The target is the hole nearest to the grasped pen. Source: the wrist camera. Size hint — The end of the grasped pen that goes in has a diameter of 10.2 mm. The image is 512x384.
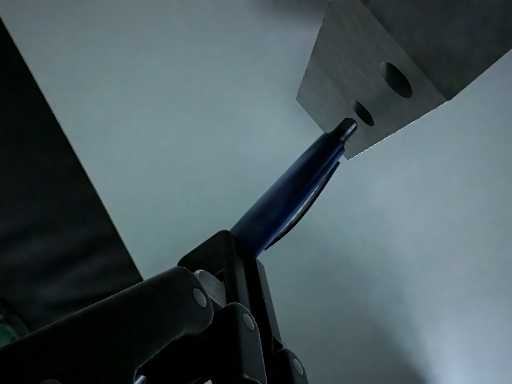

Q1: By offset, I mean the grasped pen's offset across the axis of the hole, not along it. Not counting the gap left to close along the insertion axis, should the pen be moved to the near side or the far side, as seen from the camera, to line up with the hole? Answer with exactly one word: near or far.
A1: near

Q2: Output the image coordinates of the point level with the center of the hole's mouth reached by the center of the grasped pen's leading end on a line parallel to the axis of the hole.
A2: (360, 115)

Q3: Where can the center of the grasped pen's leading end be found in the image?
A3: (353, 120)

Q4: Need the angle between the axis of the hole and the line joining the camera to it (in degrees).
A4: 73°

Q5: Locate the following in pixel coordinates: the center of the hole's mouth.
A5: (362, 112)

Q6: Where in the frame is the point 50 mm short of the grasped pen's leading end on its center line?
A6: (260, 225)

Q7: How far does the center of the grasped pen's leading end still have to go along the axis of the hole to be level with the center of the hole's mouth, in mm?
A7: 3.0 mm

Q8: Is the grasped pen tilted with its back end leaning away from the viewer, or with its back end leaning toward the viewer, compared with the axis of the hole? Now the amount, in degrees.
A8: Toward, 8°
